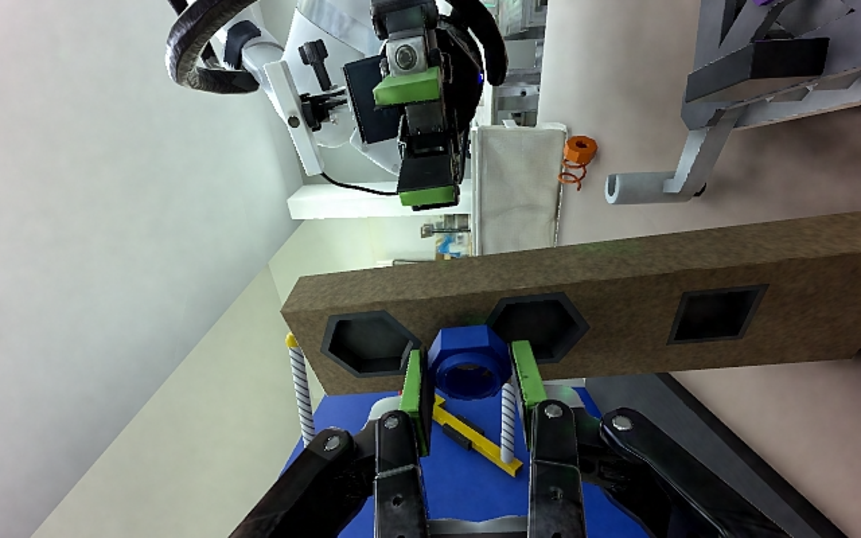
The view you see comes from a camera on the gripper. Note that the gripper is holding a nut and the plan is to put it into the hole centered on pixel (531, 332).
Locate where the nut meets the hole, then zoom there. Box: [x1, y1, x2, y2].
[250, 120, 620, 490]
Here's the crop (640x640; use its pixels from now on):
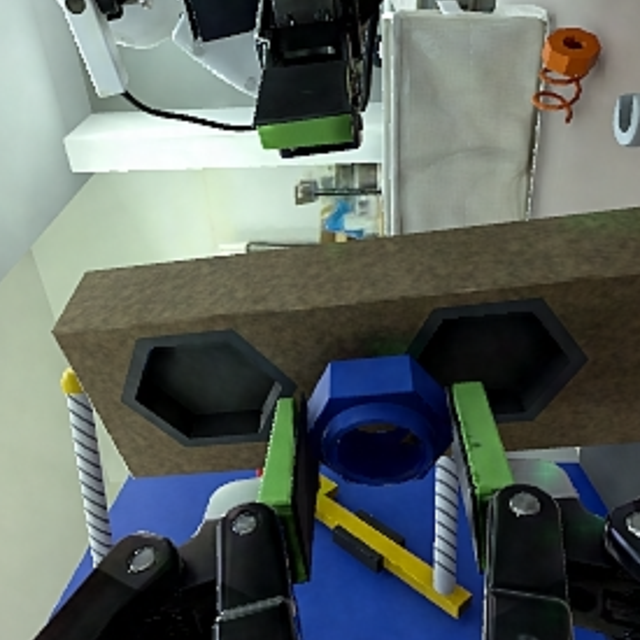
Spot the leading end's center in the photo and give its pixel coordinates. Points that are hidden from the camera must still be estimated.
(376, 403)
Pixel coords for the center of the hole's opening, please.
(487, 368)
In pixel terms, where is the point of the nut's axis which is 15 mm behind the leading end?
(379, 451)
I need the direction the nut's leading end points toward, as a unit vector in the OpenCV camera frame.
[0.04, -0.57, 0.82]
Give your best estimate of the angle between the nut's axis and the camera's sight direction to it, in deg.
49 deg
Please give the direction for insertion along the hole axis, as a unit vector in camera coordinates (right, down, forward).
[0.04, -0.58, 0.81]
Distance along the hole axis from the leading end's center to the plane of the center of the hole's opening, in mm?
10.8 mm
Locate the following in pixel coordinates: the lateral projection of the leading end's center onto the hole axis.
(495, 399)
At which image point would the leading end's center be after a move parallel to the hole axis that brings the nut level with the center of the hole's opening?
(374, 373)
